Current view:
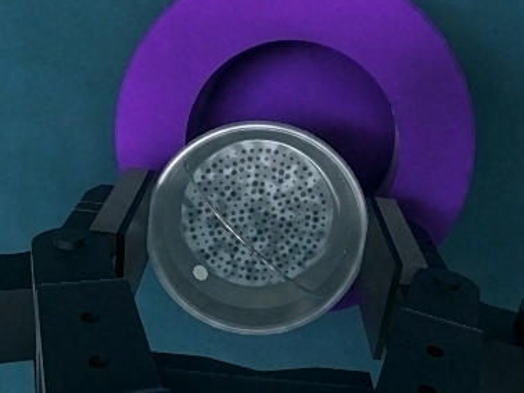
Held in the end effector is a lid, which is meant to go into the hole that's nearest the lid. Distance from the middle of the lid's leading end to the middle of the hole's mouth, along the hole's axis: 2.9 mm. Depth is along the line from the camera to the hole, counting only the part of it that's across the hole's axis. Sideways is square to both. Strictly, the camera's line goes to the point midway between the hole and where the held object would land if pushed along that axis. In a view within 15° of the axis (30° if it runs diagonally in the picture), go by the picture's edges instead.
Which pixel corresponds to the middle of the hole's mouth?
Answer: (291, 151)

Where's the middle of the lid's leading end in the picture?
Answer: (257, 215)

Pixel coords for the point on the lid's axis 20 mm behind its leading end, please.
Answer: (258, 239)

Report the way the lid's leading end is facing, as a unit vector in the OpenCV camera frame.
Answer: [-0.07, -0.26, 0.96]

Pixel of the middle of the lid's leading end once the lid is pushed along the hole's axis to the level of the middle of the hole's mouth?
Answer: (259, 211)

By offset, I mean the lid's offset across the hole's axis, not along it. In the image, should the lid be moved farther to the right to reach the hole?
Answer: Yes

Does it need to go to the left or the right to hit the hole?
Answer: right

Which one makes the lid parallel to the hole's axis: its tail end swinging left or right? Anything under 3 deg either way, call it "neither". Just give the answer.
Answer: left

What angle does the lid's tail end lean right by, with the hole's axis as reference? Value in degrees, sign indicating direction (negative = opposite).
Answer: 7

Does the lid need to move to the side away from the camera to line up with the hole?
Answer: No

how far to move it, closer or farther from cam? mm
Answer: closer, 18.0 mm

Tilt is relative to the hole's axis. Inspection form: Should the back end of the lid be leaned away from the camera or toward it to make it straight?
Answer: The back end should be leaned 5° away from the camera.

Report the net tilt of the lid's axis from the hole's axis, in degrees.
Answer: 9
